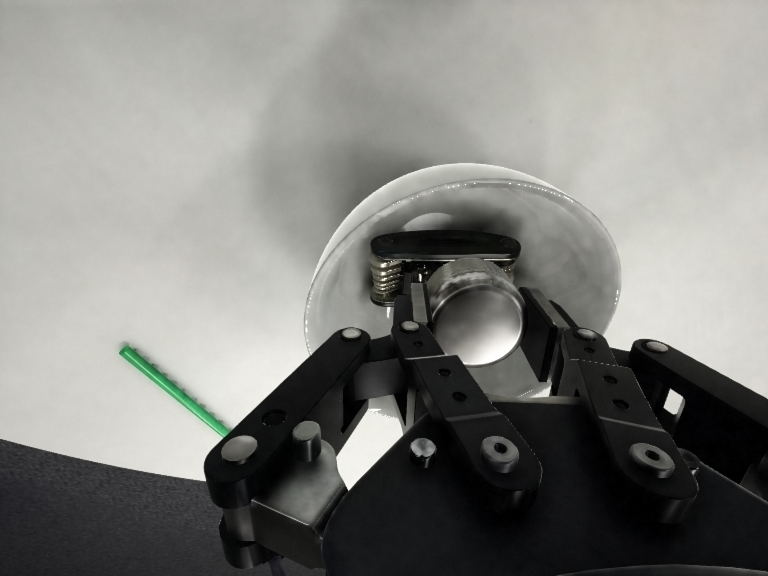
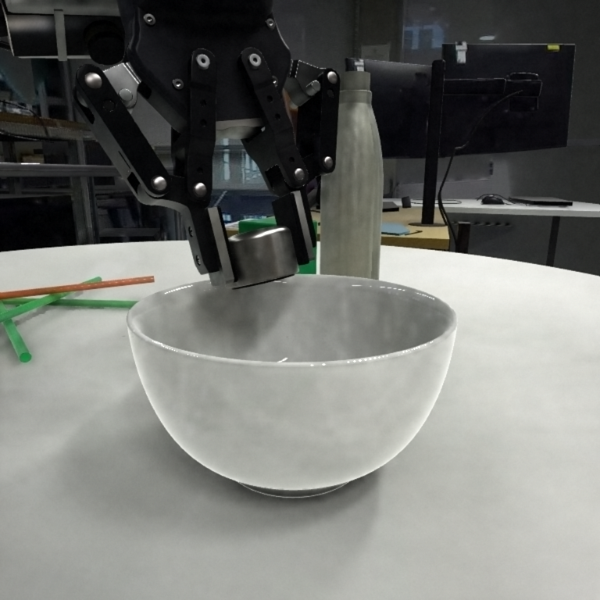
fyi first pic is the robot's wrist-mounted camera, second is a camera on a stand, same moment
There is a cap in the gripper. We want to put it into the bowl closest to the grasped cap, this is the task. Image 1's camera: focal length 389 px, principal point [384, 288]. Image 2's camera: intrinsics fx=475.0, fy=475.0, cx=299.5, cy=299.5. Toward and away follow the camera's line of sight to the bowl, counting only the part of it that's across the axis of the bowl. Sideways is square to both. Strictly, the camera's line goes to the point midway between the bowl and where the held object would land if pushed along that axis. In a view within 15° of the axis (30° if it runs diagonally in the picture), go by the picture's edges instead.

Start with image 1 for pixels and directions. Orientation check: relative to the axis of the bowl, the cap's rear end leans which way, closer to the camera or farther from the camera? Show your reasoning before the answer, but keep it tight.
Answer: If it were straight, the cap would be seen about 42° from end-on
It's seen about 26° from end-on
Its rear end leans 42 - 26 = 16° closer to the camera, so its leading end points farther from the camera
So: Closer
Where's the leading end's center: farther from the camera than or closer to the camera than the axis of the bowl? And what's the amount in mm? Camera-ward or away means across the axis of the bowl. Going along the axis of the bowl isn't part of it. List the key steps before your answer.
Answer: Image 1: leading end at [466, 299], bowl at [461, 328]
Image 2: leading end at [263, 282], bowl at [292, 305]
Let g be the gap along the axis, d the offset away from image 1's camera, and s the offset to the right in image 1
s ≈ 6.7 mm
In image 1 it looks -11.6 mm out along the axis: 0.72 g + 0.69 d - 0.02 s = -11.6
In image 2 it looks 12.2 mm out along the axis: 0.96 g - 0.16 d + 0.21 s = 12.2
Solving: g = 7.2 mm, d = -24.1 mm
So: 24.1 mm closer
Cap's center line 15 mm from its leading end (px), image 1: [472, 314]
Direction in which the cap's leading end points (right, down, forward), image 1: [0.03, -0.39, 0.92]
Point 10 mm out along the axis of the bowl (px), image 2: [292, 285]
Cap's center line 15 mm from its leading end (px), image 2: [256, 253]
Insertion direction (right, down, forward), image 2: [-0.01, 0.97, 0.26]
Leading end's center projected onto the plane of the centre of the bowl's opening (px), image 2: [263, 295]
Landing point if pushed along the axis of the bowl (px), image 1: [462, 289]
